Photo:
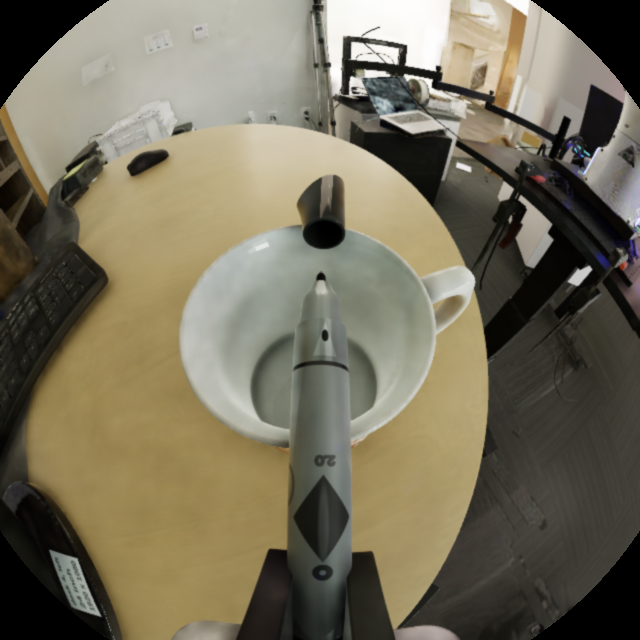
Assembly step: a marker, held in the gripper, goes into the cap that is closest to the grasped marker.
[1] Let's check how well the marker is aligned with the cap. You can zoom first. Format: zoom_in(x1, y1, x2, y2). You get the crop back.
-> zoom_in(240, 190, 400, 350)
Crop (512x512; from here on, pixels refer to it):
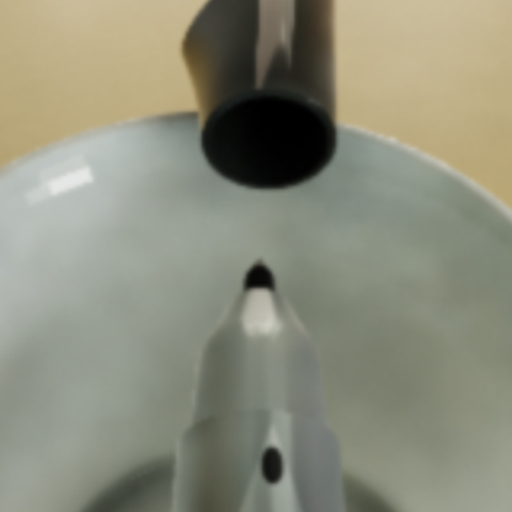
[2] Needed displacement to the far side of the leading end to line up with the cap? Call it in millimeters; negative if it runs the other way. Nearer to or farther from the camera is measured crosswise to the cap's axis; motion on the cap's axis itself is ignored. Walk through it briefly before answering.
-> Leading end at [259, 257], cap at [269, 142]
Gap along the axis ≈ 16.7 mm
Pushed straight in, it lands at [262, 156]
Its miss has a component of 14.2 px to the far side
Scale that way ≈ 6.27 px/mm
Offset = 14.2 / 6.27 = 2.3 mm
Answer: -2.3
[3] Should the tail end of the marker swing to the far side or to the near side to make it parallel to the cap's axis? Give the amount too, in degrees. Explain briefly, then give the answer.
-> Leading end at [259, 257]
20 mm back along its center line: [258, 415]
If it were straight, that would be at [254, 416]
The difference has a component of 1.1 px to the near side
At about 5.57 px/mm, that's 1.1 / 5.57 = 0.2 mm
Its tail end leans asin(0.2 / 20) = 1° that way, so its leading end points to the far side
Answer: 1 deg to the far side
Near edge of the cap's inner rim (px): [270, 95]
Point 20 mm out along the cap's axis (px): [266, 267]
